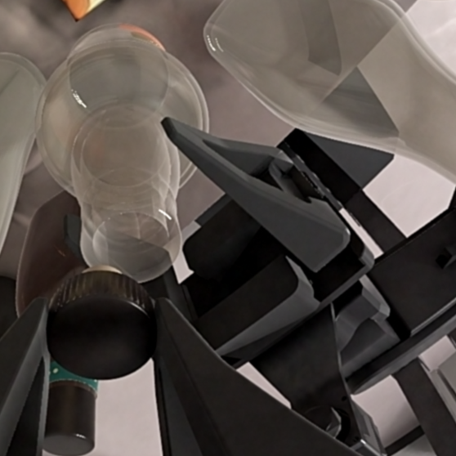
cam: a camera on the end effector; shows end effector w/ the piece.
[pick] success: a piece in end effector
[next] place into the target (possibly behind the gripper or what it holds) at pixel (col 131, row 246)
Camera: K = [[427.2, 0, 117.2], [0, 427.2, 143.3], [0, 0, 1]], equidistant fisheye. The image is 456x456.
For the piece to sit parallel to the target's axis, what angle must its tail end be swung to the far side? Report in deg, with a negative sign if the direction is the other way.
11
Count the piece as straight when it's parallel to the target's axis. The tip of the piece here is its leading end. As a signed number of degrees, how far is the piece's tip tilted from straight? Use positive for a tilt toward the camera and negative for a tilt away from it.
-11°
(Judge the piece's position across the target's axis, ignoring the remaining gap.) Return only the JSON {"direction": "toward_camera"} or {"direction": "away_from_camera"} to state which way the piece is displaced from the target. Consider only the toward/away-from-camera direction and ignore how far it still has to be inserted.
{"direction": "away_from_camera"}
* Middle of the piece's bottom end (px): [101, 285]
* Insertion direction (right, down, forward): [-0.02, -0.38, 0.92]
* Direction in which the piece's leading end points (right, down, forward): [-0.03, -0.20, 0.98]
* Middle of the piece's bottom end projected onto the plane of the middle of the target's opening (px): [101, 275]
